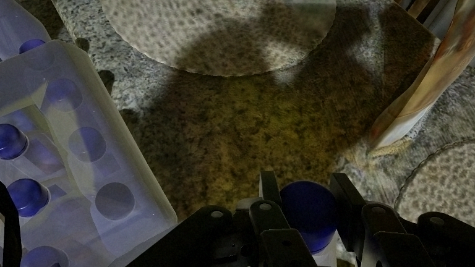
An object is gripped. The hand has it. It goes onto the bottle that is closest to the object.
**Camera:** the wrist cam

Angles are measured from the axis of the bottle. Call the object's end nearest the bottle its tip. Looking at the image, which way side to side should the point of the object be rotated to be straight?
Left
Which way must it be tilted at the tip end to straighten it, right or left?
left
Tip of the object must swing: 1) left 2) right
1
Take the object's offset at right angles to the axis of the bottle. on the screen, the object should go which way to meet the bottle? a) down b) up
a
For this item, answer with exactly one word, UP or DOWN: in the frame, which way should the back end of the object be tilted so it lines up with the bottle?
DOWN
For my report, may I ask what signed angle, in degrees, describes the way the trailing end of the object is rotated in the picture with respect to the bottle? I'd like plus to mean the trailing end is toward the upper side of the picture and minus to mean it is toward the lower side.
+13°
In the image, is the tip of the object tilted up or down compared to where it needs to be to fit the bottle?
down
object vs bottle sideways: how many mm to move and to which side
7.3 mm, right
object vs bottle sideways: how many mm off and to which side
7.3 mm, left
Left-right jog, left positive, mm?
-7.3 mm
